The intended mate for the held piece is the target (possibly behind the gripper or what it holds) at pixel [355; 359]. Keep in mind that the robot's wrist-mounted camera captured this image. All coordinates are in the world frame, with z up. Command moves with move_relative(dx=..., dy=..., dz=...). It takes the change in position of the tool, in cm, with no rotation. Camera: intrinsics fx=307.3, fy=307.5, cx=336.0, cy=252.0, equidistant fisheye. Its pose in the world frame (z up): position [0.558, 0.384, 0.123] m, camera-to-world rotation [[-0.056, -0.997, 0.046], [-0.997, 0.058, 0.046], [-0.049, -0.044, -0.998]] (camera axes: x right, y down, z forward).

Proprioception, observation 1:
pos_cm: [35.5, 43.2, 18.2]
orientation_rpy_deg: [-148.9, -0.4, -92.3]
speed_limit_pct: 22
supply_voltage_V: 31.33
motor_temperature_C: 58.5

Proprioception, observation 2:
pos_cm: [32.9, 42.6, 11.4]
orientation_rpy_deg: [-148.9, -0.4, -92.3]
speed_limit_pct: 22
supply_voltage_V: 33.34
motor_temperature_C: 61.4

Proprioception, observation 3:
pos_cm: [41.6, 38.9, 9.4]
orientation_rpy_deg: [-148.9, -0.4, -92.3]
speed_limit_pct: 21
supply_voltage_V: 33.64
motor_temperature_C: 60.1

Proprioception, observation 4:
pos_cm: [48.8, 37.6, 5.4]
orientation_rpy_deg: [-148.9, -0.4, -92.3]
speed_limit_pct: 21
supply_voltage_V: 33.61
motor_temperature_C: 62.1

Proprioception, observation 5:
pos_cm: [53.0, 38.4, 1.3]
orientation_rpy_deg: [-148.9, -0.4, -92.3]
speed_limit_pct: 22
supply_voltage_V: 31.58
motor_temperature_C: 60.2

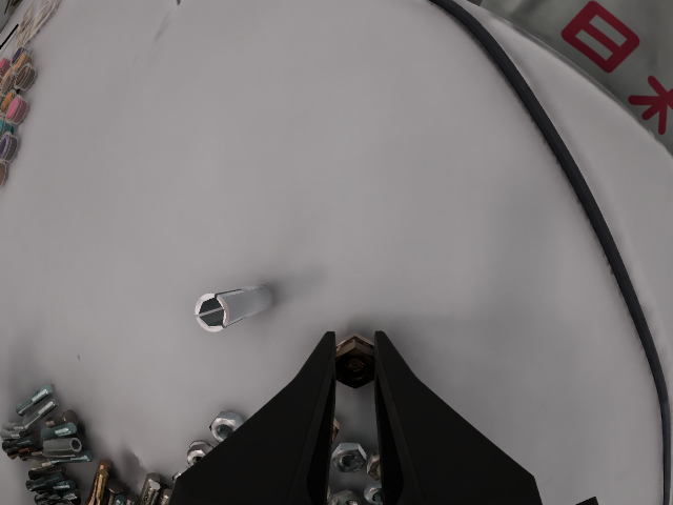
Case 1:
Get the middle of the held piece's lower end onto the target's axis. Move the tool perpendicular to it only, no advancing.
move_relative(dx=0.0, dy=0.0, dz=0.0)
